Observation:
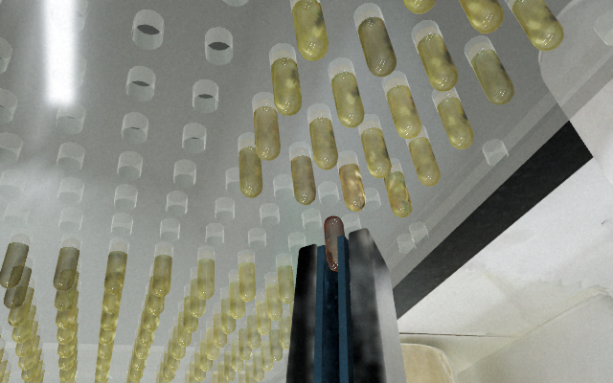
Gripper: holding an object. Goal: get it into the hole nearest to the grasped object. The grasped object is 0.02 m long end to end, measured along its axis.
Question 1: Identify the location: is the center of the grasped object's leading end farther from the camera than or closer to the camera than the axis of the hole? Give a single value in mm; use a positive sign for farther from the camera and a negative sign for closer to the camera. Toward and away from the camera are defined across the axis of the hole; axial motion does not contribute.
-1.5

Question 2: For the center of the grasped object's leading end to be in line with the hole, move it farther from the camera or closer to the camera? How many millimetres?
farther, 1.5 mm

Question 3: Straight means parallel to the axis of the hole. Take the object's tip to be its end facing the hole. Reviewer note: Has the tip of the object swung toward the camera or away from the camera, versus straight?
The tip has swung 8° away from the camera.

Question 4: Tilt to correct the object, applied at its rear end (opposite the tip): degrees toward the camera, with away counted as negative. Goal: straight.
-8°

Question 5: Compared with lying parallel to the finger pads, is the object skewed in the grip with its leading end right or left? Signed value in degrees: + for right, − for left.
-1

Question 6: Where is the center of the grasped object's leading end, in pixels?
[332, 218]

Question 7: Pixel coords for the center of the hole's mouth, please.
[329, 200]

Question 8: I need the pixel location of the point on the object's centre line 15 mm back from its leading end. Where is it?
[336, 256]

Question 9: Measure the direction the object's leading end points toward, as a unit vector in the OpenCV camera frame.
[-0.04, -0.71, 0.70]

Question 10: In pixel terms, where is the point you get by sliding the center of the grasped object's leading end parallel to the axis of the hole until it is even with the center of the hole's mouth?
[329, 197]

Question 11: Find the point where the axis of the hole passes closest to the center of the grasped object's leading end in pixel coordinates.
[333, 220]
